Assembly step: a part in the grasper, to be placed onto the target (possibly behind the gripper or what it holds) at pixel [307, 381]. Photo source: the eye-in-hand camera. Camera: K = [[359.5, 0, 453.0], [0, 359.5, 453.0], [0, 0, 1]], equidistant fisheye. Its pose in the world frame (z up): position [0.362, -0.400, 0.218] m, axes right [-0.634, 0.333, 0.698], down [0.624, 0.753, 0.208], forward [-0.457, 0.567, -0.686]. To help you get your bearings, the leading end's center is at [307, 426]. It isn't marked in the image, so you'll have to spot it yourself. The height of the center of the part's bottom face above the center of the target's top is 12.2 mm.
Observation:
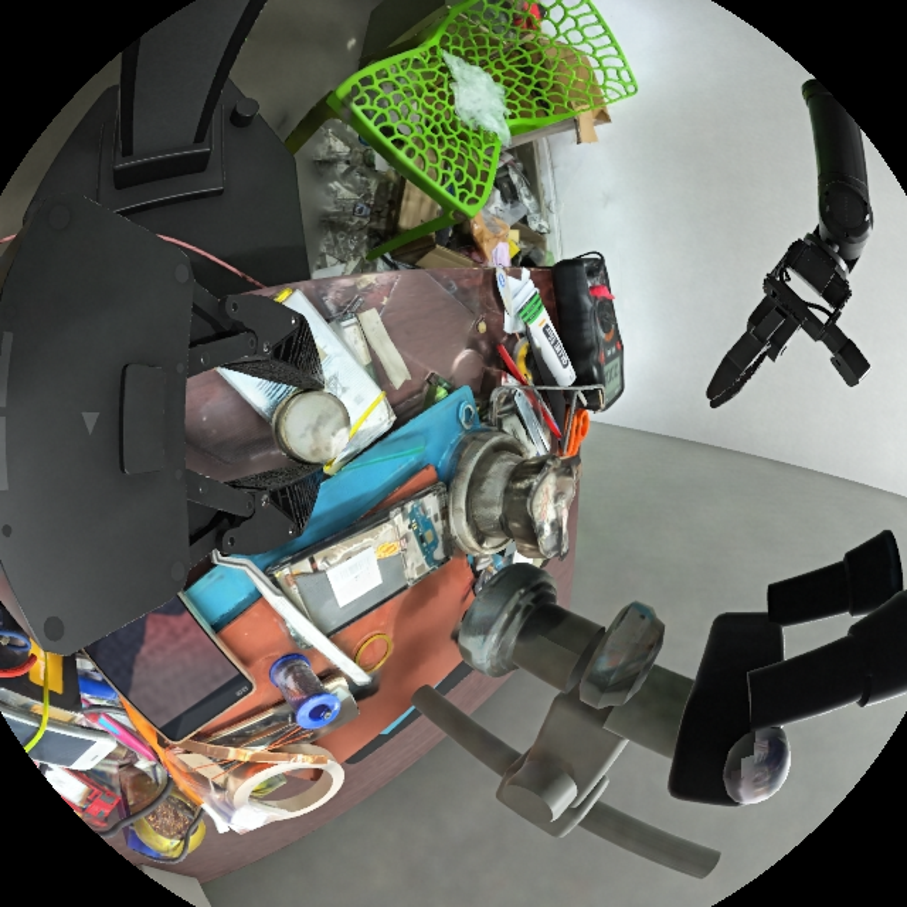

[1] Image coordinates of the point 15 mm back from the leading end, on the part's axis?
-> [314, 426]
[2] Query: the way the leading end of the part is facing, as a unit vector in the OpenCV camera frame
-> [-0.64, -0.06, 0.77]
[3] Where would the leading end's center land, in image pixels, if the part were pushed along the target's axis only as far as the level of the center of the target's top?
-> [299, 423]
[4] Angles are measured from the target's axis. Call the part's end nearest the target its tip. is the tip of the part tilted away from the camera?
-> yes
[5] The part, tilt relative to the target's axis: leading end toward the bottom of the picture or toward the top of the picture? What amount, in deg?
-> down, 7°
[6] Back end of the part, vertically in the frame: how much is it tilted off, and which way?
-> 7°, up
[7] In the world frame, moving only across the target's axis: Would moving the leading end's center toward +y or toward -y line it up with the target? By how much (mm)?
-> -y, 18 mm
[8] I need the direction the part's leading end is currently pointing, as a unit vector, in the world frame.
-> [0.02, 0.18, -0.98]
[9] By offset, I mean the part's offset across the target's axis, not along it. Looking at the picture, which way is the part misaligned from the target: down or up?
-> Down
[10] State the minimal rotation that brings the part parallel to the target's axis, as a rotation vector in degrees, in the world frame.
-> [-10, 1, 0]
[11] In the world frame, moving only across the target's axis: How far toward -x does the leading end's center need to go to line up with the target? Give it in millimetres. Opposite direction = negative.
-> 18
